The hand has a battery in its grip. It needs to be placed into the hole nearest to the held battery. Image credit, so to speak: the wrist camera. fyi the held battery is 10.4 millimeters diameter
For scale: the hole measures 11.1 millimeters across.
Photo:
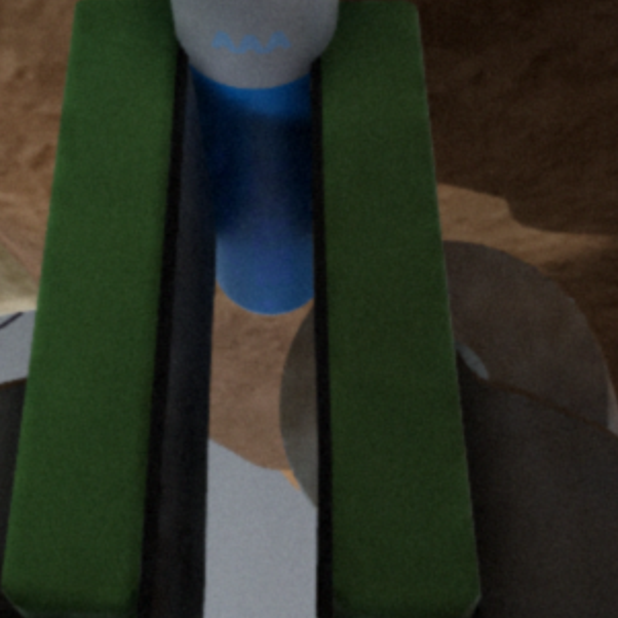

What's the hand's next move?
Tilt the battery's rear end 17.9 degrees left, pivoting on its leading end. Shift the battery 9.3 mm right and 4.5 mm down in the image. Then push it straight in.
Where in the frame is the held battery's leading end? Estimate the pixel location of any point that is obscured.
[271, 268]
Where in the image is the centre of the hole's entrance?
[434, 389]
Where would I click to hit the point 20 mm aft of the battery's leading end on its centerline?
[263, 150]
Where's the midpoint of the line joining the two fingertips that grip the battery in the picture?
[261, 85]
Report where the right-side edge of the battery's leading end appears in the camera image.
[326, 266]
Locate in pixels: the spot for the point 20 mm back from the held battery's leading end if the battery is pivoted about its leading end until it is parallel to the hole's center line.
[184, 156]
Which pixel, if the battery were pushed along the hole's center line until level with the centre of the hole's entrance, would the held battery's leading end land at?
[341, 360]
